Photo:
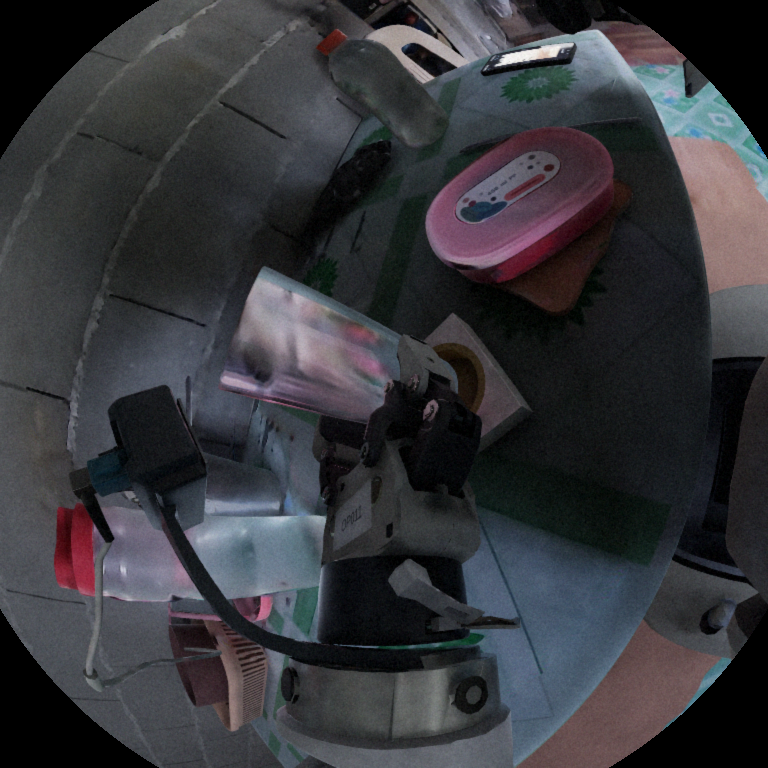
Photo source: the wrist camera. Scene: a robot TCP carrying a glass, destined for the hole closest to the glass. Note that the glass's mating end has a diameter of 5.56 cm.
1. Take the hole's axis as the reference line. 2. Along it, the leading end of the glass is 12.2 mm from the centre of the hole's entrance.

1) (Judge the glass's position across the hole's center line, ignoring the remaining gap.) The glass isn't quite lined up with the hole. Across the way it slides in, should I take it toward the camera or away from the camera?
away
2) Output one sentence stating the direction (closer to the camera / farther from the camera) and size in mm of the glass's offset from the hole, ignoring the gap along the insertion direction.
The glass is 4 mm closer to the camera.
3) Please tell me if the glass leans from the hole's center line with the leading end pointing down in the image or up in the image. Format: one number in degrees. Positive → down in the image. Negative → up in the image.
1
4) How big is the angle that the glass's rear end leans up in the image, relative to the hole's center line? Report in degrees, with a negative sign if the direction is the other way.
1
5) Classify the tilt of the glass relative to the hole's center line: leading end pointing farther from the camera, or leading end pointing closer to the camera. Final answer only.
Closer
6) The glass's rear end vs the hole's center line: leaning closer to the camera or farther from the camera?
Farther
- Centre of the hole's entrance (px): [442, 387]
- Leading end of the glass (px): [432, 397]
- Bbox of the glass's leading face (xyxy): [410, 362, 459, 434]
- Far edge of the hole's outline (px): [413, 377]
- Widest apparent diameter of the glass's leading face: 74 px
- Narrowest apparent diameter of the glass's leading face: 44 px
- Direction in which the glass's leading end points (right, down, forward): [0.84, 0.30, 0.46]
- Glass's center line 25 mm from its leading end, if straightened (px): [411, 390]
